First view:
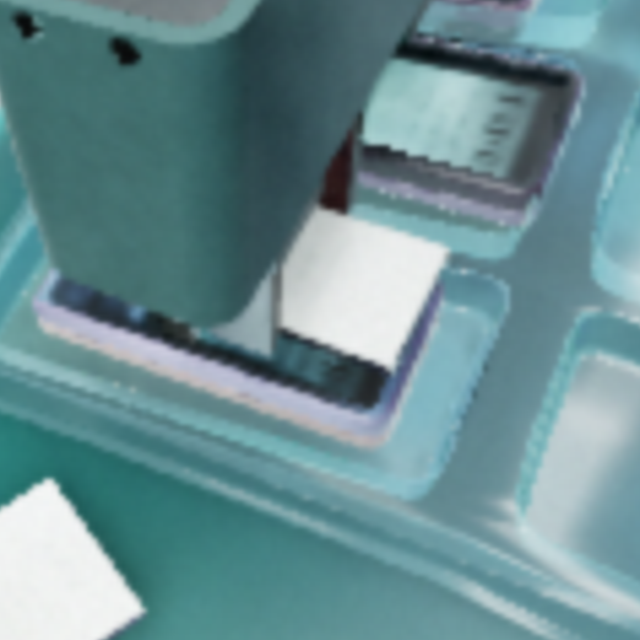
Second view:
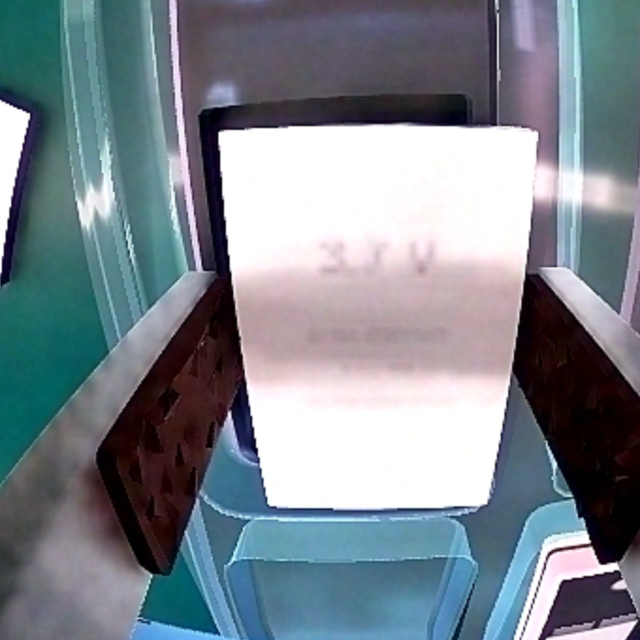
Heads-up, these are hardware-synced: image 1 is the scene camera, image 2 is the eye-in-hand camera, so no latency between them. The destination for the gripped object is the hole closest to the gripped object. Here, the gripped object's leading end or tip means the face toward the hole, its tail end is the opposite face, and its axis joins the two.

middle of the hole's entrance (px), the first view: [279, 304]
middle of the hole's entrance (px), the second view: [342, 303]
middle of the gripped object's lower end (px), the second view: [378, 343]

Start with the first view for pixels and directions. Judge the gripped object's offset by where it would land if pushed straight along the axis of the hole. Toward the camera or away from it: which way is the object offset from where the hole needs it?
Away

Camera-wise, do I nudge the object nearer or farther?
nearer
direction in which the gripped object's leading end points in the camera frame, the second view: [-0.01, -0.41, 0.91]

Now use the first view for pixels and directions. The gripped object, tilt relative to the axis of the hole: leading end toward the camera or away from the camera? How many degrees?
toward, 1°

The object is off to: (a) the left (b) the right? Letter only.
b

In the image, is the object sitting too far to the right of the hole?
Yes
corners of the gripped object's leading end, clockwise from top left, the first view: [219, 184], [447, 257], [389, 377], [155, 288]
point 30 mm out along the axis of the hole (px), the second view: [320, 406]
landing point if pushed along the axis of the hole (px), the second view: [379, 319]
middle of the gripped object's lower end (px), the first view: [298, 273]

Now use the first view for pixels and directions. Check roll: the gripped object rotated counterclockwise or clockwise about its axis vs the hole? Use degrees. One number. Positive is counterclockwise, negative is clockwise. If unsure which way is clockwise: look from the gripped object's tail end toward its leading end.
-2
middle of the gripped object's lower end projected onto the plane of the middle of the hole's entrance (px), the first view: [298, 290]
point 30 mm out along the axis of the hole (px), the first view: [277, 243]

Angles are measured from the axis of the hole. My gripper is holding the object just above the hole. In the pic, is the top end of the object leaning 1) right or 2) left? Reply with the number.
1

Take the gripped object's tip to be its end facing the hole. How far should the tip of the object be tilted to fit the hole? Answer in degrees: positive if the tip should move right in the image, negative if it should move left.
+2°

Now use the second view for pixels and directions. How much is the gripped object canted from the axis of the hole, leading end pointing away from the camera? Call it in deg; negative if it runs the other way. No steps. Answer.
-1
